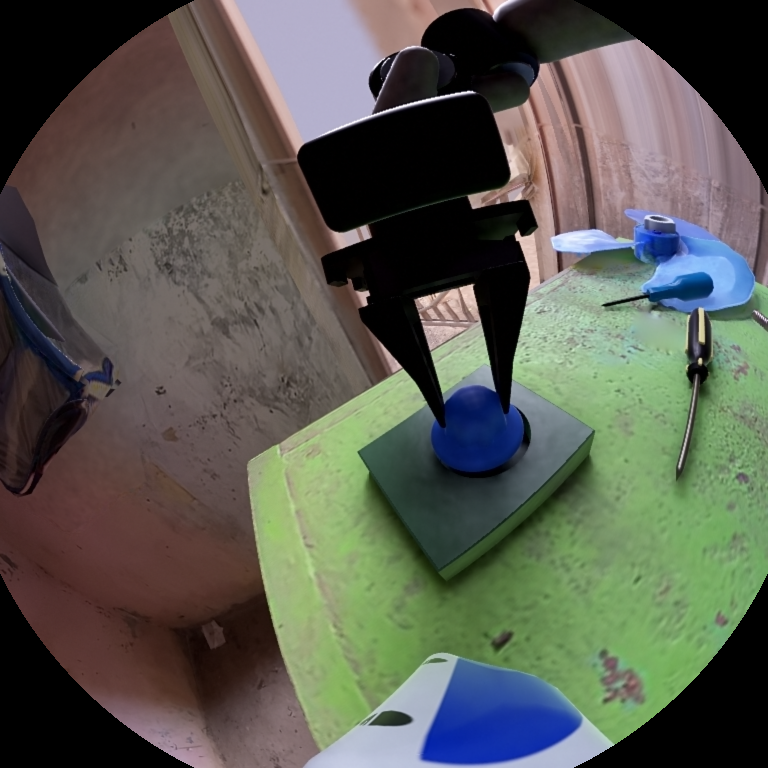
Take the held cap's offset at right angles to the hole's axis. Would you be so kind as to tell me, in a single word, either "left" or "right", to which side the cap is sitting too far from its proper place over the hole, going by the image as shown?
left
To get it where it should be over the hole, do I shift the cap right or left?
right
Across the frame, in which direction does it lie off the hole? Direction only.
left
